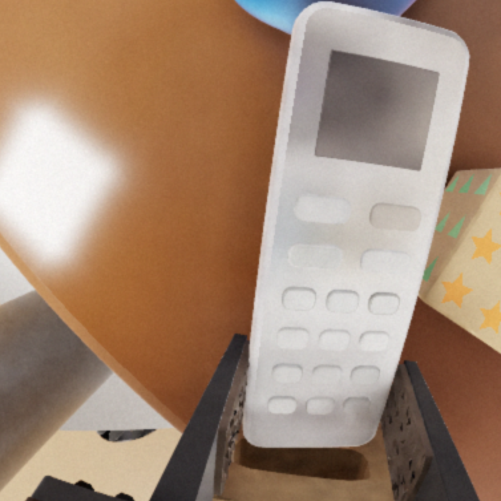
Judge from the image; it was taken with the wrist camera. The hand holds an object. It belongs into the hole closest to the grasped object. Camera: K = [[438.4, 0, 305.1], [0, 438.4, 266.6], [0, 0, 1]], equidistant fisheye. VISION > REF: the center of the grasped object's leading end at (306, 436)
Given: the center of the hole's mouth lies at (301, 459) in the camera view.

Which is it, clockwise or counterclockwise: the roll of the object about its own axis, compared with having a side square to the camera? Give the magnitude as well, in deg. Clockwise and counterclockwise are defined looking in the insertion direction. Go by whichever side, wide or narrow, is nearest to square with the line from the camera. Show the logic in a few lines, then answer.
Across its leading end, its midline runs from (249, 435) to (361, 435)
Square to the camera, that would run from (250, 423) to (362, 446)
So it's rolled about 17° counterclockwise
So: Counterclockwise, 17°
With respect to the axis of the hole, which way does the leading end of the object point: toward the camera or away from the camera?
Away
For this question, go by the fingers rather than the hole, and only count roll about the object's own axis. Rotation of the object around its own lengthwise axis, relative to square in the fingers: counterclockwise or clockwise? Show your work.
Across its leading end, its midline runs from (249, 435) to (361, 435)
Square in the fingers, that would run from (249, 427) to (362, 442)
So it's rolled about 11° counterclockwise
So: Counterclockwise
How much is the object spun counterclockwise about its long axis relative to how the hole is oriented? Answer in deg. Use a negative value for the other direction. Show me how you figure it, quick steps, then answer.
Across its leading end, its midline runs from (249, 435) to (361, 435)
Matched to the hole, that would run from (249, 427) to (362, 442)
So it's rolled about 11° counterclockwise
So: +11
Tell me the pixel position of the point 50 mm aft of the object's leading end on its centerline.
(331, 316)
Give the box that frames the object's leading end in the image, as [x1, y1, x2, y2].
[249, 422, 363, 449]
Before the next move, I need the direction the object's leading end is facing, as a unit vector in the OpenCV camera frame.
[-0.15, 0.91, 0.39]
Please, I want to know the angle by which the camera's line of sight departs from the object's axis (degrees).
45°
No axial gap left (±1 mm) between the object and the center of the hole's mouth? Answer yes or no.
No
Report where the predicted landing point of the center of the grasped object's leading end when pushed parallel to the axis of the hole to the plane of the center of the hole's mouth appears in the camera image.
(302, 458)
